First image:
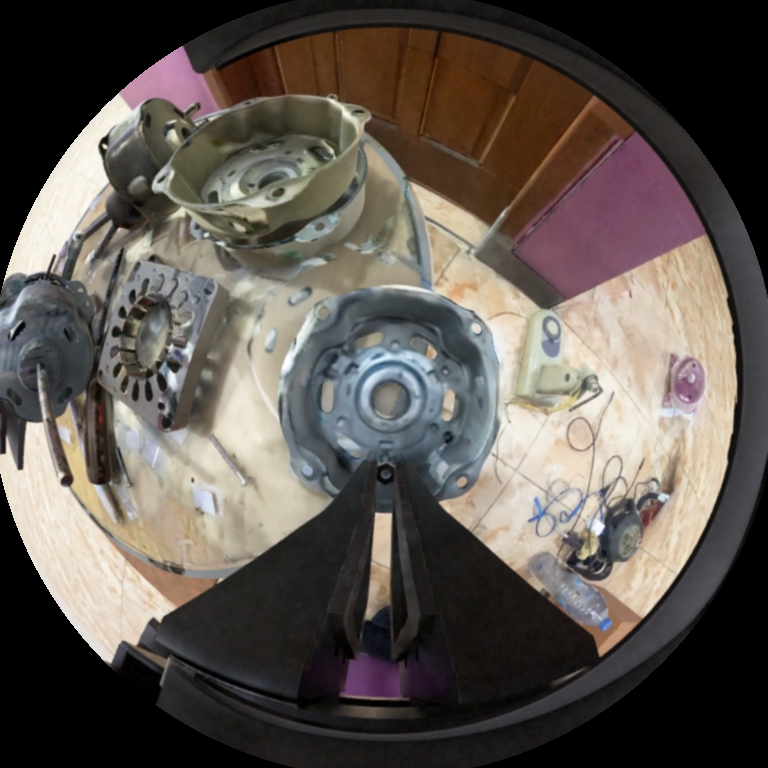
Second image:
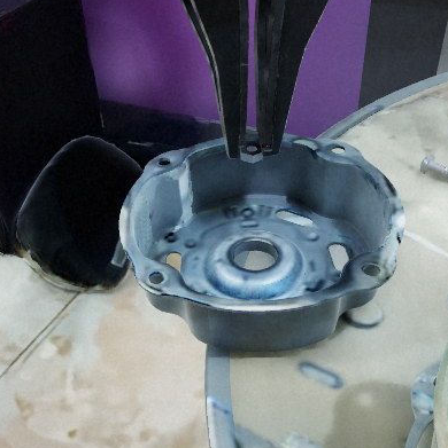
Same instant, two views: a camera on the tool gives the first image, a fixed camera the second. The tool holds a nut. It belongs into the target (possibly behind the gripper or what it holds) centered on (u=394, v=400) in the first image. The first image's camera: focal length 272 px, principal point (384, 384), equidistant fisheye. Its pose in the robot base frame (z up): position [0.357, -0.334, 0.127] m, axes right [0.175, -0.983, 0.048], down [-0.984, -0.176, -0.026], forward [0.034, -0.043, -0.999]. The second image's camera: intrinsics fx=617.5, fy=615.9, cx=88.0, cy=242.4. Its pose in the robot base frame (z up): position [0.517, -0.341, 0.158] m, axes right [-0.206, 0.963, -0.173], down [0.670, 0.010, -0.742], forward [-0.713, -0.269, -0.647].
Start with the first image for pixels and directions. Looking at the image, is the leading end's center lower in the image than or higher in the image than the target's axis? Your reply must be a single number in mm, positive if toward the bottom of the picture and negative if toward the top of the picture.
+26.4
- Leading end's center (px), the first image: (385, 471)
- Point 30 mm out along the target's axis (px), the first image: (403, 404)
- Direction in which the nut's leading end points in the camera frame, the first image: [0.02, 0.03, 1.00]
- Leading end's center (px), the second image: (251, 156)
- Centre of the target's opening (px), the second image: (254, 208)
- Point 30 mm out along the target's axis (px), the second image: (254, 129)
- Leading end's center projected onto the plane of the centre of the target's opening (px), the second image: (251, 162)
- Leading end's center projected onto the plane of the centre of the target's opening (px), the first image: (385, 469)
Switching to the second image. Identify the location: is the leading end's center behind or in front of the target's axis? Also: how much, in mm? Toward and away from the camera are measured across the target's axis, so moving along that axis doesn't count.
26.5 mm behind
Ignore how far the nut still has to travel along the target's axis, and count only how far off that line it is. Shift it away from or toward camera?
Toward
